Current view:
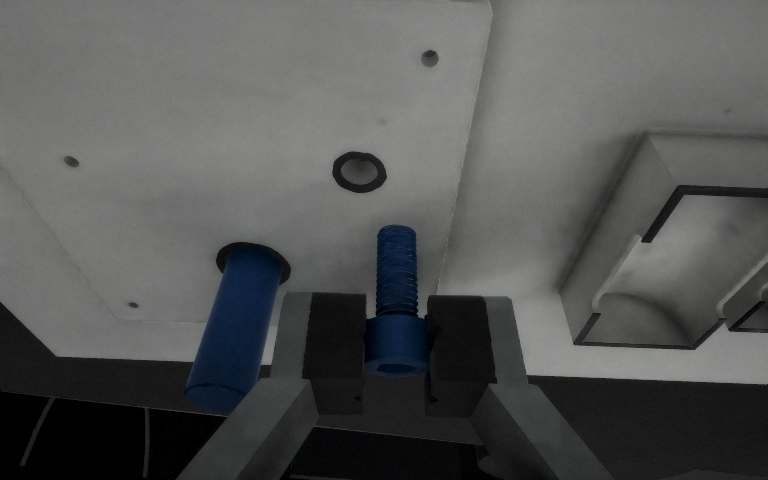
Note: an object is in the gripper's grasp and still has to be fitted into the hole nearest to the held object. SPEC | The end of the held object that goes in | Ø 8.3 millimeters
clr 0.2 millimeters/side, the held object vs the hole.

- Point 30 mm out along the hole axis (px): (349, 272)

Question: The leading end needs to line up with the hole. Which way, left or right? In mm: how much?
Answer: Left, 9.1 mm
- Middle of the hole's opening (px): (359, 173)
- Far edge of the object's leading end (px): (395, 243)
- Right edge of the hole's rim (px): (377, 174)
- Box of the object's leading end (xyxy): [377, 223, 416, 243]
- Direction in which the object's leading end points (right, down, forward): [0.02, -0.86, 0.51]

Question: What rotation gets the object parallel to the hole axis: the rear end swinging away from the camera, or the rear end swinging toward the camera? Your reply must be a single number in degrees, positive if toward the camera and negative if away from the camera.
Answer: 12

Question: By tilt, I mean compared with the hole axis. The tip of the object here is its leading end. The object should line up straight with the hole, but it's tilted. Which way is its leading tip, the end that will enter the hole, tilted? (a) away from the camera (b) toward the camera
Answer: b
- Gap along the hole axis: 19.2 mm
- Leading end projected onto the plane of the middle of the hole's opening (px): (397, 174)

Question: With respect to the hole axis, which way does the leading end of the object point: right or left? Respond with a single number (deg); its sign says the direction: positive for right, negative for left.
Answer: -1
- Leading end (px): (396, 233)
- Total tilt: 12 degrees
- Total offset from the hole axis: 9.1 mm
